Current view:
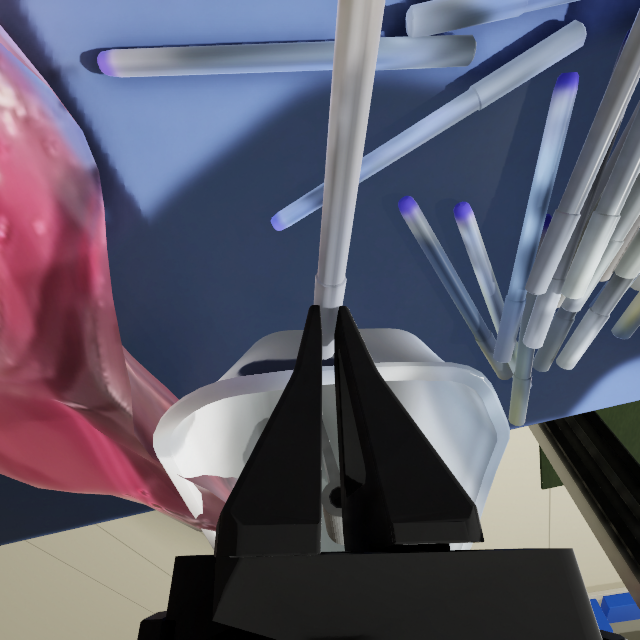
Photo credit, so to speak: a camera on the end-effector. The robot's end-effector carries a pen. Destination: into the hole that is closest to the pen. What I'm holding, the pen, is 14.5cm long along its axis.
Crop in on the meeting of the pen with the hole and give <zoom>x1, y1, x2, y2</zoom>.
<zoom>180, 210, 520, 550</zoom>
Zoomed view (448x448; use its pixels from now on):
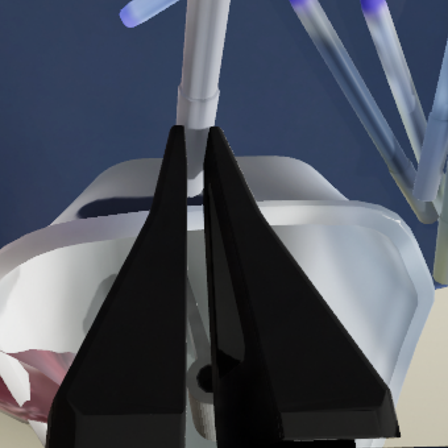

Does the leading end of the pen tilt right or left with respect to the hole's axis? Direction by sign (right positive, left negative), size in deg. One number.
-8

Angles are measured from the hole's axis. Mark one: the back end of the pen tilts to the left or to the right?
right

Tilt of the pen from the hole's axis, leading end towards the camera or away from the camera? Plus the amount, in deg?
14° away

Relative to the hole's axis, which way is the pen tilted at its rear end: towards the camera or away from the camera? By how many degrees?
14° towards

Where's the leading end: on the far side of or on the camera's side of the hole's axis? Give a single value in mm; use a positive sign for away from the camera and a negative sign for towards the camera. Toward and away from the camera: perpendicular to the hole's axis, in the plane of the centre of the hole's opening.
2.4

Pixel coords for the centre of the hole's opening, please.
(211, 378)

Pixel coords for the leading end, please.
(188, 187)

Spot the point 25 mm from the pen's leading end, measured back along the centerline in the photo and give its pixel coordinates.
(193, 133)

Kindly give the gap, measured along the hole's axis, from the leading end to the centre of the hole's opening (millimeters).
109.2

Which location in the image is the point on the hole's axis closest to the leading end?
(187, 192)

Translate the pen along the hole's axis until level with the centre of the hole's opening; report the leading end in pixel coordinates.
(211, 372)
